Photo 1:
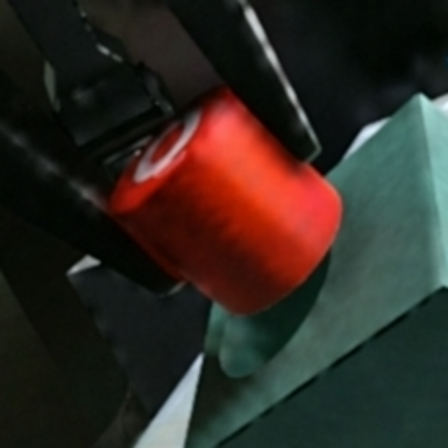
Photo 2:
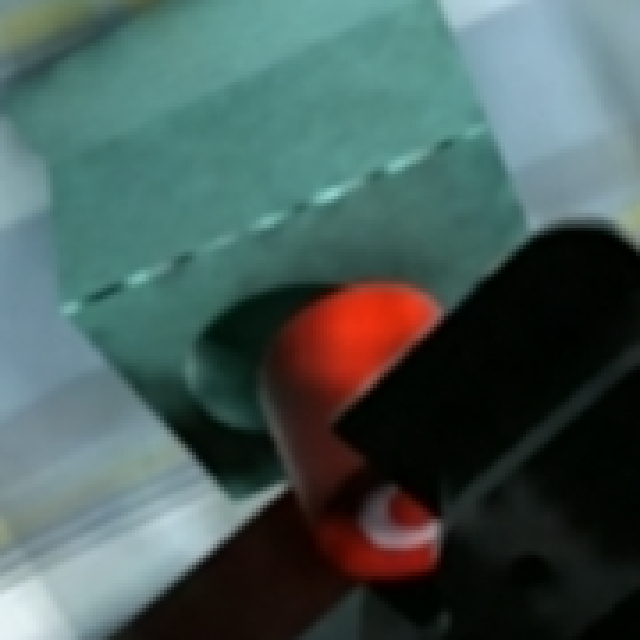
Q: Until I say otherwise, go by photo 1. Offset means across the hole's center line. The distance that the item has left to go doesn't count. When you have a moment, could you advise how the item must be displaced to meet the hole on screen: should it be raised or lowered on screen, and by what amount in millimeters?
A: Lowered, 8.1 mm
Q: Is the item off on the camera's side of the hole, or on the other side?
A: the camera's side
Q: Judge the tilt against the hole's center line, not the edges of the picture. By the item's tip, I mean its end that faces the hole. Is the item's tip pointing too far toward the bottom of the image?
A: Yes
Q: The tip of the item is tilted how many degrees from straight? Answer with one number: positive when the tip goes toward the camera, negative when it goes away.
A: -4°
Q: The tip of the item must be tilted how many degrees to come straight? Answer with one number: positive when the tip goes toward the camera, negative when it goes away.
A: +4°
